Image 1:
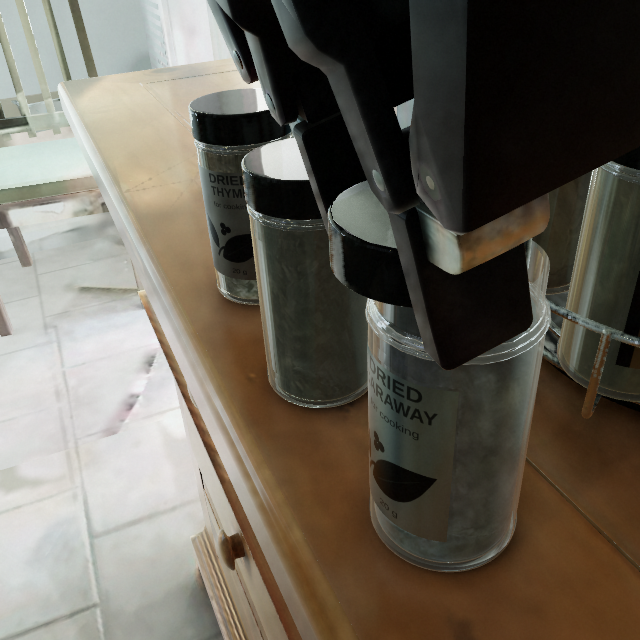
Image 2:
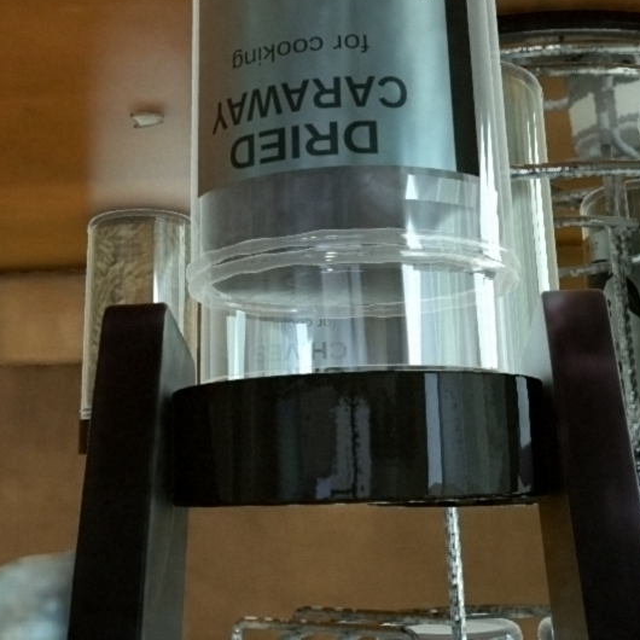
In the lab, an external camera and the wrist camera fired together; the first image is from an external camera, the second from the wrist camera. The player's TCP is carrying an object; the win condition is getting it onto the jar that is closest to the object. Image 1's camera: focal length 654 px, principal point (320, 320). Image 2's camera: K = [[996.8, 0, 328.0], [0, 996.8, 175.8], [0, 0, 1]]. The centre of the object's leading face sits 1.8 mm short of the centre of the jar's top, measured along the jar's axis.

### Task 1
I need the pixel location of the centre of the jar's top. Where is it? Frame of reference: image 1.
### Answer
(459, 257)

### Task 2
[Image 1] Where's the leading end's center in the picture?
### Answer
(427, 257)

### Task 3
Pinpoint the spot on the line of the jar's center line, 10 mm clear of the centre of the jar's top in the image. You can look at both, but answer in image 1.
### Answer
(462, 217)

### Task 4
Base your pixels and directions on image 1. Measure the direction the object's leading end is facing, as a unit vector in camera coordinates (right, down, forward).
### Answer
[0.06, 0.84, 0.54]

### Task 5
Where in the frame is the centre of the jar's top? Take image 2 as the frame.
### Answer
(356, 381)

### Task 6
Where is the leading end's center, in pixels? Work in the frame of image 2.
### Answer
(356, 390)

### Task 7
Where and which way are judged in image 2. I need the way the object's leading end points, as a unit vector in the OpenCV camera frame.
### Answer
[-0.03, -0.95, 0.30]

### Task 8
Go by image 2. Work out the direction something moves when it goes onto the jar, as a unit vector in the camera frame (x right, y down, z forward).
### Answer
[-0.03, -0.96, 0.29]

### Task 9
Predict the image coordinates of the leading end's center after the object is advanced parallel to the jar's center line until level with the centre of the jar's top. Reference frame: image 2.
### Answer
(356, 375)

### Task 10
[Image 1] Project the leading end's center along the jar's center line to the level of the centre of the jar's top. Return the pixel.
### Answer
(426, 264)

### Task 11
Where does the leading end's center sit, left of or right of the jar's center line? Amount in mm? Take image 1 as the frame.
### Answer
7.3 mm left

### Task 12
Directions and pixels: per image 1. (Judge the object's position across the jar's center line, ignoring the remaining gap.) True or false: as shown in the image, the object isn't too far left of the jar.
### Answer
False

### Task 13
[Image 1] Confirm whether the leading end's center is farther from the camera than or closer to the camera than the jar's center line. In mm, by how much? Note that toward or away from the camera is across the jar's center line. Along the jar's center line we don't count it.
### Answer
4.4 mm closer

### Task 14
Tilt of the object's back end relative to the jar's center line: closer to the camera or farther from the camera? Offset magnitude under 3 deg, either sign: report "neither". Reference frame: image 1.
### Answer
neither
